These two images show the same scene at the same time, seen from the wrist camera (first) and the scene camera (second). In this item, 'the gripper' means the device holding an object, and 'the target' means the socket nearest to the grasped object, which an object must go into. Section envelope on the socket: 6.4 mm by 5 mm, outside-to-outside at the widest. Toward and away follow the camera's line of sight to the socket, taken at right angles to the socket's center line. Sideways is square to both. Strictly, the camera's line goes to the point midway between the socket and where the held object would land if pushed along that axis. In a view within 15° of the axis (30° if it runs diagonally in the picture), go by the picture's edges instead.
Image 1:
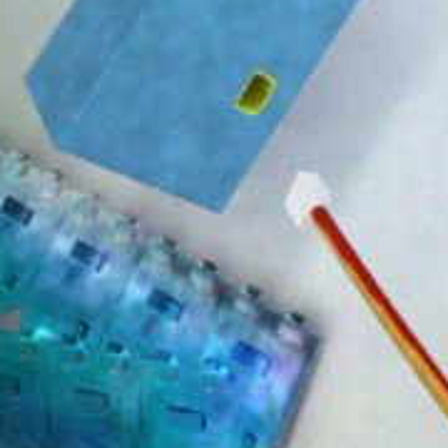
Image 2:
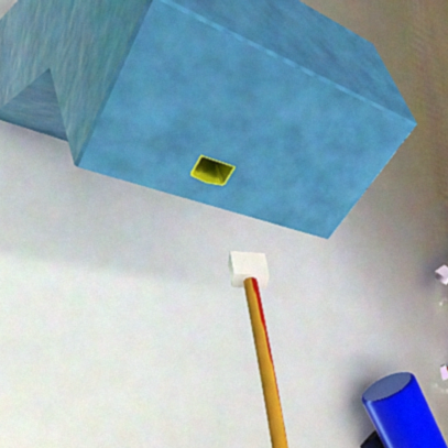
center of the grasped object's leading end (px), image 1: (301, 187)
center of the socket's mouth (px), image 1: (256, 93)
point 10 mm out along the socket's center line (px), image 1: (282, 119)
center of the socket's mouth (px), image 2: (212, 171)
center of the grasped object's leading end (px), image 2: (246, 259)
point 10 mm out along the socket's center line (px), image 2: (225, 209)
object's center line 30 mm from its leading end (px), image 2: (277, 398)
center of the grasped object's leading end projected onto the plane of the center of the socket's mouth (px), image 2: (204, 145)
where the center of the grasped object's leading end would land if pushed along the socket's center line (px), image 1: (222, 102)

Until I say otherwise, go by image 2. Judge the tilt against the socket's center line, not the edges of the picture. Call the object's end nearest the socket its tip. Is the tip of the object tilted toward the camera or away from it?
away

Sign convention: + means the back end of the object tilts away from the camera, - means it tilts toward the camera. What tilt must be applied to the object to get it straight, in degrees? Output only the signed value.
+8

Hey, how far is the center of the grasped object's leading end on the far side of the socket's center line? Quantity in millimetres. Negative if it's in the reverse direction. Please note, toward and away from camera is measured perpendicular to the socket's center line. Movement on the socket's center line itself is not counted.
-6.3

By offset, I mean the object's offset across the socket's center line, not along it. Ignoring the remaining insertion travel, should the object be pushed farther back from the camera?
Yes.

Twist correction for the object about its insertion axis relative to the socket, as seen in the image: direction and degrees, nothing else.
clockwise 20°

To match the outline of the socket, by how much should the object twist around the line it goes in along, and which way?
Clockwise, 20°.

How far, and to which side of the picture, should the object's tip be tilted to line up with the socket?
5° to the left
